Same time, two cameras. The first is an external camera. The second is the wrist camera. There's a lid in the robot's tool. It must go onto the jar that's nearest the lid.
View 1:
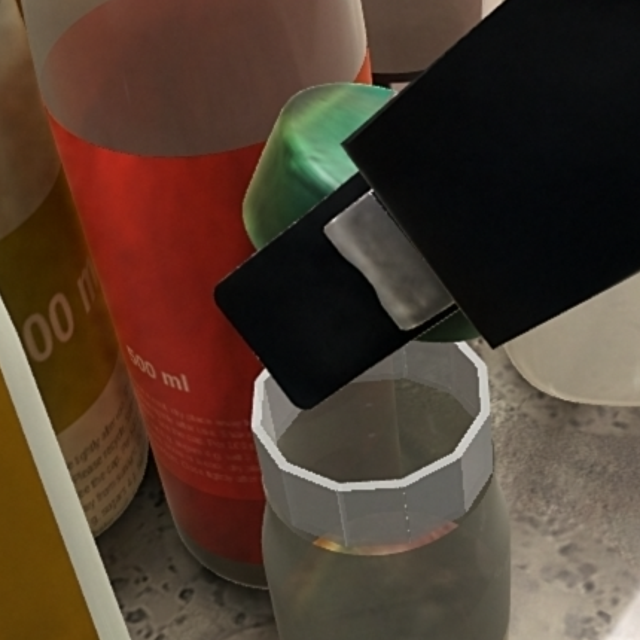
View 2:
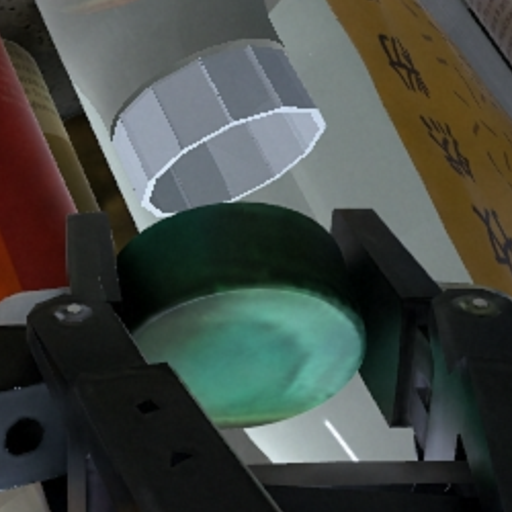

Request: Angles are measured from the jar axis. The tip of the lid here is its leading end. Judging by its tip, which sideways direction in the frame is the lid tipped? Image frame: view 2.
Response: Right

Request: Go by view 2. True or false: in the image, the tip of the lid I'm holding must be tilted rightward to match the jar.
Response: False

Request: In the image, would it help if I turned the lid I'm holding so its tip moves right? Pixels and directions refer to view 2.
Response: No

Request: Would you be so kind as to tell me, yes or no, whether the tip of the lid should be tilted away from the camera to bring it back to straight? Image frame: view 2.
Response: No

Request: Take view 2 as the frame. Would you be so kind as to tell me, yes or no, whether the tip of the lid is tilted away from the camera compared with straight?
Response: Yes

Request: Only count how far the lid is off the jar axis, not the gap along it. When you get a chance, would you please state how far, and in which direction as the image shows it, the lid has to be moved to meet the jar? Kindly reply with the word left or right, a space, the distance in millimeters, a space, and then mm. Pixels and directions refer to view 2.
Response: right 11 mm
